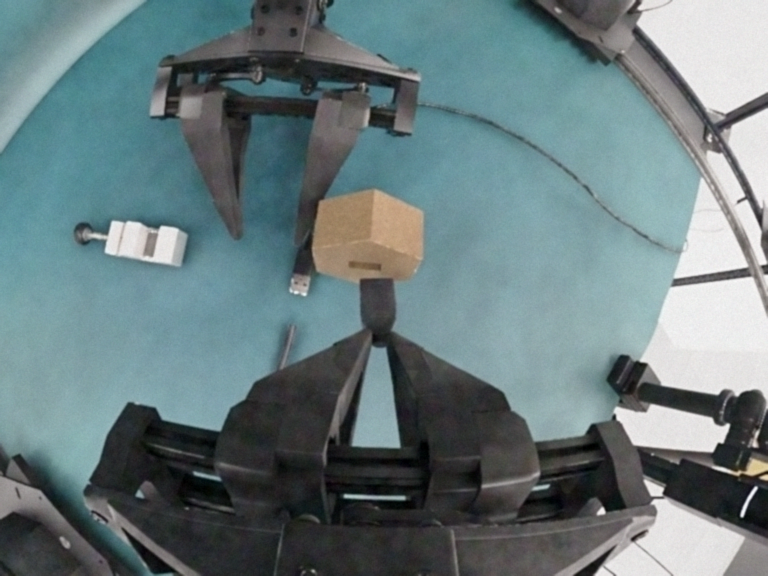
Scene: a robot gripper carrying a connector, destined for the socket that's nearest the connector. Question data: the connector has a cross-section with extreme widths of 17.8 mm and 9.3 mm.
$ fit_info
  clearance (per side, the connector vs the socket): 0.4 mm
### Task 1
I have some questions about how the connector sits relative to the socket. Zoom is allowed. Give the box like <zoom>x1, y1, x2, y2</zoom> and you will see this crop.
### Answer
<zoom>290, 250, 460, 420</zoom>
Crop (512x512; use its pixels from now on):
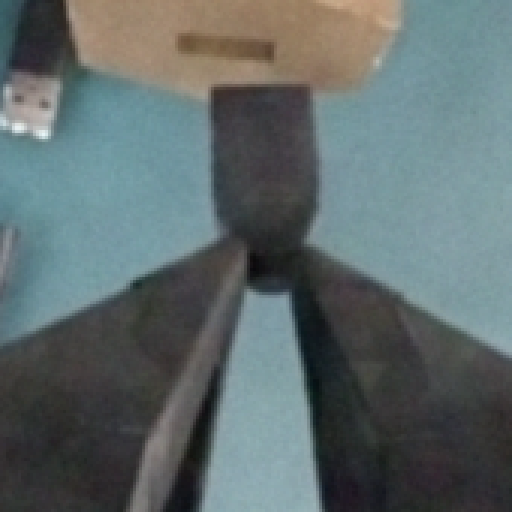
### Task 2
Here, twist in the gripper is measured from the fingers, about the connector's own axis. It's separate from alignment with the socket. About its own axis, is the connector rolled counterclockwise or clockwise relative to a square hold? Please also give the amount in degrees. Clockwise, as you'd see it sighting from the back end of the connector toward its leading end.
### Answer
clockwise, 3°
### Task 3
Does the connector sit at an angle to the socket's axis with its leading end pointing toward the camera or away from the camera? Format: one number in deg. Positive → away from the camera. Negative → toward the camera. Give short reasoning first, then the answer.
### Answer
If it were straight, the connector would be seen about 71° from end-on
It's seen about 57° from end-on
Its back end leans 71 - 57 = 14° toward the camera, so its leading end points away from the camera
Answer: +14
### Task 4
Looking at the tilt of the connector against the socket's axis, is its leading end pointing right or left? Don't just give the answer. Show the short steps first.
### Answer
Leading end at (259, 97)
30 mm back along its center line: (269, 259)
If it were straight, that would be at (247, 272)
The difference has a component of 19.6 px right
At about 6.33 px/mm, that's 19.6 / 6.33 = 3.1 mm
Its back end leans asin(3.1 / 30) = 6° that way, so its leading end points left
Answer: left
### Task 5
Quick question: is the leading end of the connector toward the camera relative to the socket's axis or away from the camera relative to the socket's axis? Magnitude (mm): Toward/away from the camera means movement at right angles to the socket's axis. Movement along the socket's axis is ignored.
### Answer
toward, 5.6 mm
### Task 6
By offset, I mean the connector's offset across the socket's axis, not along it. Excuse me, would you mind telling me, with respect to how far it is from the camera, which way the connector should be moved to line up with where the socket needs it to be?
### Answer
Farther from the camera
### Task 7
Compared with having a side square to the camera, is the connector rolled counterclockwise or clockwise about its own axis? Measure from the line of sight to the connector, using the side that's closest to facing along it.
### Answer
clockwise
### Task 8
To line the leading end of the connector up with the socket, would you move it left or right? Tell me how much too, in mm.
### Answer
left, 6.3 mm
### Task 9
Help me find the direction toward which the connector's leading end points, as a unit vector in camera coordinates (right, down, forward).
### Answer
[-0.06, -0.85, 0.53]
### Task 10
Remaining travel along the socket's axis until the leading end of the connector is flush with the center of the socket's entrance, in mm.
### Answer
10.6 mm
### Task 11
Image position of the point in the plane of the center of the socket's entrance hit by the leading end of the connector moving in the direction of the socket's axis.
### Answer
(263, 39)
